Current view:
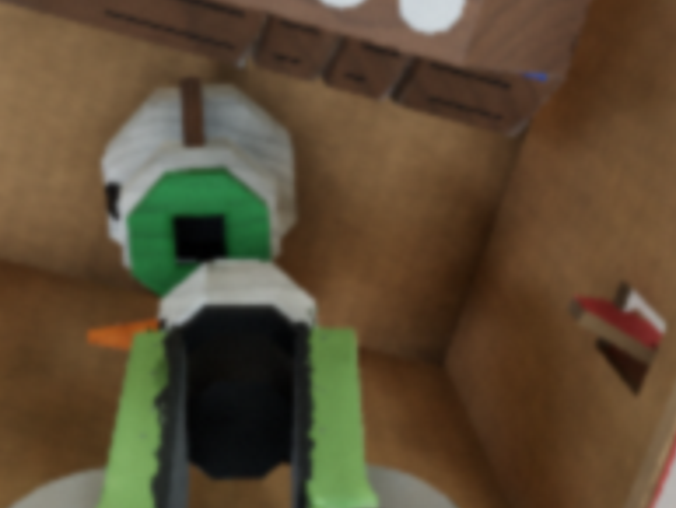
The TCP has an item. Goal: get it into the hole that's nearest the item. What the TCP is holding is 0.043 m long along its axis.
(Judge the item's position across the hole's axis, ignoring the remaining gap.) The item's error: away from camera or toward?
Away from the camera.
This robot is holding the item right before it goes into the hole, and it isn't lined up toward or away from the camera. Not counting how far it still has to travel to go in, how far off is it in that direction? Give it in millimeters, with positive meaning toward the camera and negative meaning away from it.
-3.3 mm
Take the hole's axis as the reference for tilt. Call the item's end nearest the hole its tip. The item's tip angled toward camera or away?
toward
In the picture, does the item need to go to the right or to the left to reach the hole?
It needs to go to the left.
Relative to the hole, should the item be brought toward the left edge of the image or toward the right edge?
It should be brought toward the left edge.
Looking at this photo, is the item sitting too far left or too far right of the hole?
It's sitting too far right.
